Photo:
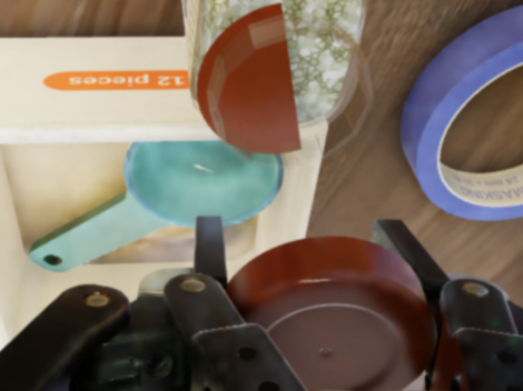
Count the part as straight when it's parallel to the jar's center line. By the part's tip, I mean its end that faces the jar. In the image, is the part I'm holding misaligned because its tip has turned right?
Yes

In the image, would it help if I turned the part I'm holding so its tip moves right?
No

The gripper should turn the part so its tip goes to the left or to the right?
So the tip goes to the left.

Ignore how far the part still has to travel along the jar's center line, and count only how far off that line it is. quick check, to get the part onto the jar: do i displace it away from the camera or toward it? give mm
toward the camera, 25 mm

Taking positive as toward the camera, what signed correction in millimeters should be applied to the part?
+25 mm

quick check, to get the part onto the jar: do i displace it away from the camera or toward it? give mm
toward the camera, 25 mm

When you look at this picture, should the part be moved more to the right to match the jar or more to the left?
right

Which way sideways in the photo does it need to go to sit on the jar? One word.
right

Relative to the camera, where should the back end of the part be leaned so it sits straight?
Away from the camera

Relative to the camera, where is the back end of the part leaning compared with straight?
Toward the camera

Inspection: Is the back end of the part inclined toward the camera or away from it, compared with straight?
The back end is inclined 7° toward the camera.
